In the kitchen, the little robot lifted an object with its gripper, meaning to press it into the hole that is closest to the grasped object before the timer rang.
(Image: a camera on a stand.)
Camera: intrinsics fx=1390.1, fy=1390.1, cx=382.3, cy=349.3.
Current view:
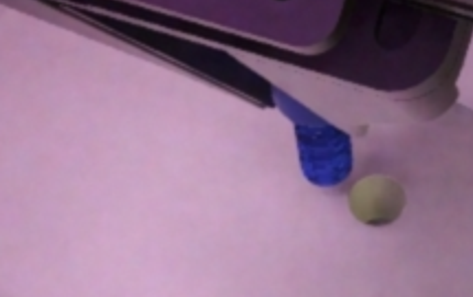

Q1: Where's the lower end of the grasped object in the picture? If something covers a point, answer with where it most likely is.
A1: (326, 164)
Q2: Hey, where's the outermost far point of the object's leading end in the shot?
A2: (324, 141)
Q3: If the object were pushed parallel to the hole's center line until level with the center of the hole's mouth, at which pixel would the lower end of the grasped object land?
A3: (328, 176)
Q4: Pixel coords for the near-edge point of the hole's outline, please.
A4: (379, 224)
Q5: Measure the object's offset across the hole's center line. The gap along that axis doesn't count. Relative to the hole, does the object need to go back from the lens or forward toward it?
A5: Forward toward the lens, 5.2 mm.
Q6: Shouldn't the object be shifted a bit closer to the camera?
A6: Yes
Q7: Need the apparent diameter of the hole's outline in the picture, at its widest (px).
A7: 57 px
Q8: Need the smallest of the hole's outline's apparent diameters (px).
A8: 49 px
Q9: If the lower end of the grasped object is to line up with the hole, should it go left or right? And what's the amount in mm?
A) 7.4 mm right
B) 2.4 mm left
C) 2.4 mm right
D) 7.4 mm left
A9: A
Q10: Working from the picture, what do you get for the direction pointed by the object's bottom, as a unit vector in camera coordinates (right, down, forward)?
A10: [0.03, 0.40, 0.91]
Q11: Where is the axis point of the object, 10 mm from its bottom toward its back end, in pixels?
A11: (322, 129)
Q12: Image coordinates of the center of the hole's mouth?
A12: (377, 199)
